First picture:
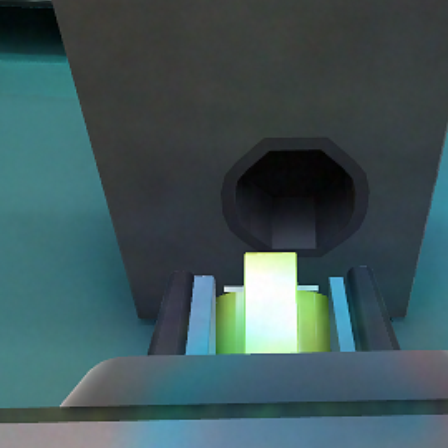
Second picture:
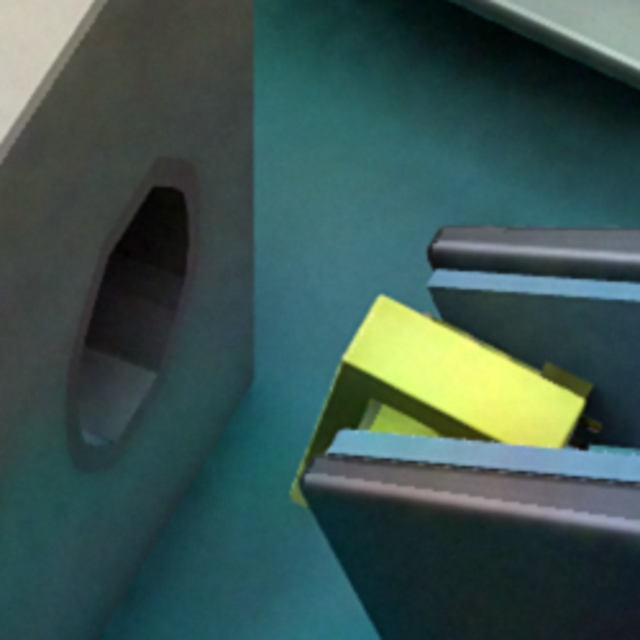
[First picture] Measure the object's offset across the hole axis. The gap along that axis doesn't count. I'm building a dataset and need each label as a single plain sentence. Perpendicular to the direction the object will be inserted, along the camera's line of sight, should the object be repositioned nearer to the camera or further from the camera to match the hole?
It should be repositioned further from the camera.

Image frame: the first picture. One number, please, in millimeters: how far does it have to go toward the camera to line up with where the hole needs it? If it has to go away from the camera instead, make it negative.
-6.3 mm

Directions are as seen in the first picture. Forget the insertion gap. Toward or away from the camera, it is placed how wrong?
Too much toward the camera

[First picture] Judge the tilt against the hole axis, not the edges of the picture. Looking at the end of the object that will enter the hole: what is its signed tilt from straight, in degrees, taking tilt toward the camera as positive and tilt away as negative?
12°

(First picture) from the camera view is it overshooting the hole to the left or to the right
to the left

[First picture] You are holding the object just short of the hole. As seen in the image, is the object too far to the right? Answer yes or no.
No

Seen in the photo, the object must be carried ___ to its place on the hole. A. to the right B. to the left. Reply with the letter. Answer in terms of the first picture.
A
